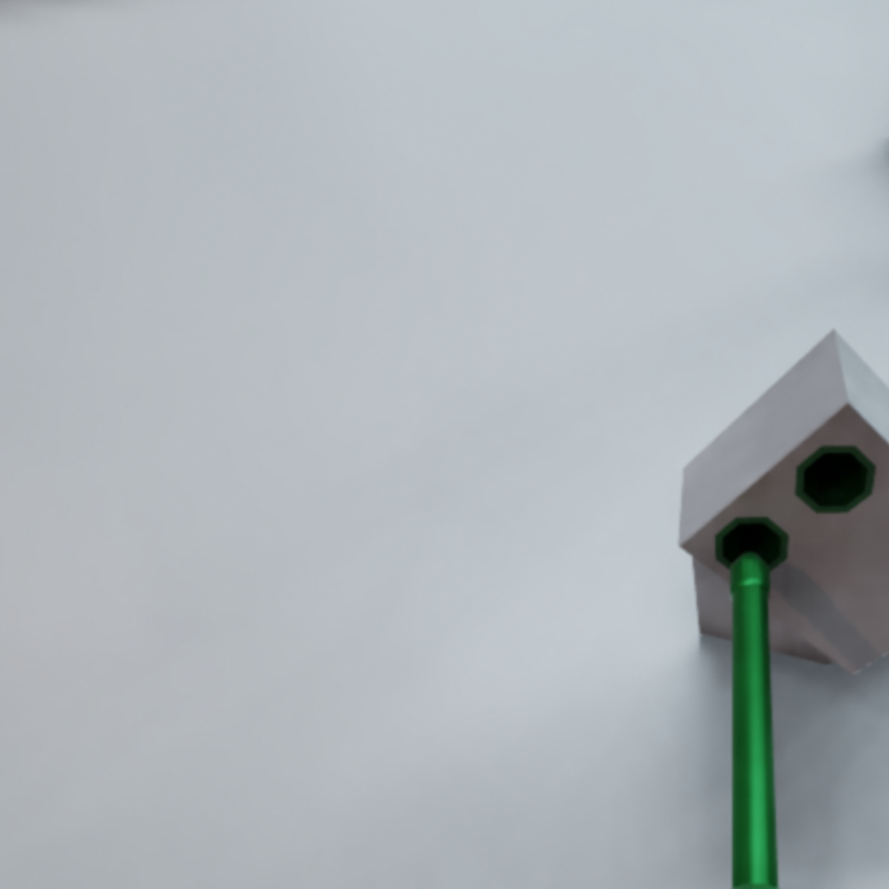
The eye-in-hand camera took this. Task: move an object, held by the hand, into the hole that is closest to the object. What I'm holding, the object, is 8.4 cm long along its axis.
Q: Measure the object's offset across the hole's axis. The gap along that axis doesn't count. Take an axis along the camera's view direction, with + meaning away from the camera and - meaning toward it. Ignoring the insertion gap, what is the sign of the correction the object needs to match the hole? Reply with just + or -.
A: +
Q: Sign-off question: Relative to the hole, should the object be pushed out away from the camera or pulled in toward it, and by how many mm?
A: Out away from the camera, 1.7 mm
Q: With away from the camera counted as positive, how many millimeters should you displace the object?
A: 1.7 mm
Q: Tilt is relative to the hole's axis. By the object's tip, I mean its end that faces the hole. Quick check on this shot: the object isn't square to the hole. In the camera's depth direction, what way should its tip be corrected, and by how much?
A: Away from the camera, 4.6°
